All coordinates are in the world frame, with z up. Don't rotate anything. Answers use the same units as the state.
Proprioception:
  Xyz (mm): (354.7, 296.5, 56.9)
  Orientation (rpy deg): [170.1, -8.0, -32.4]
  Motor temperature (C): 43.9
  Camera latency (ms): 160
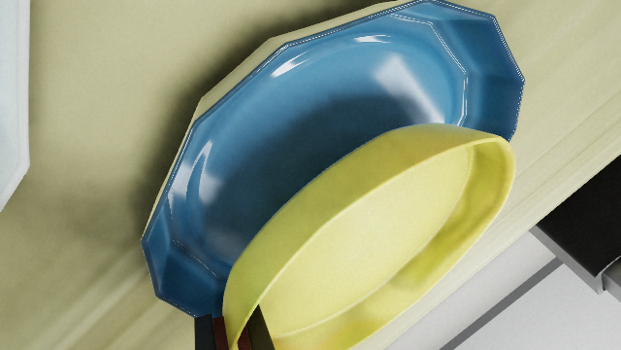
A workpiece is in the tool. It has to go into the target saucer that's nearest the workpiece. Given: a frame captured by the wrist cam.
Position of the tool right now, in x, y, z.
(354.7, 296.5, 56.9)
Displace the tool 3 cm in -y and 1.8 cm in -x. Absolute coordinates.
(336.7, 266.5, 56.9)
